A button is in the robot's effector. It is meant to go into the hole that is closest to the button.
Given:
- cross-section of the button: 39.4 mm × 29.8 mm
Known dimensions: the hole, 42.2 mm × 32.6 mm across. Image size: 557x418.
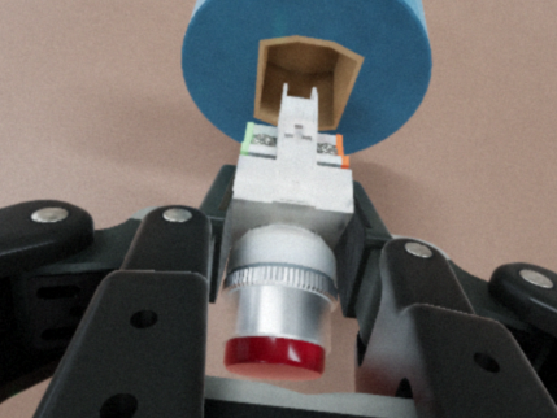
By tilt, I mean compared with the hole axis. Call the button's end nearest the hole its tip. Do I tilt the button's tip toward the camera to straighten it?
Yes.
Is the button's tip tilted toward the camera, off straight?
No.
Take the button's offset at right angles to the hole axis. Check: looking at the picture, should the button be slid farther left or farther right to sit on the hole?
Farther right
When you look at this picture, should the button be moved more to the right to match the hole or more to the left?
right
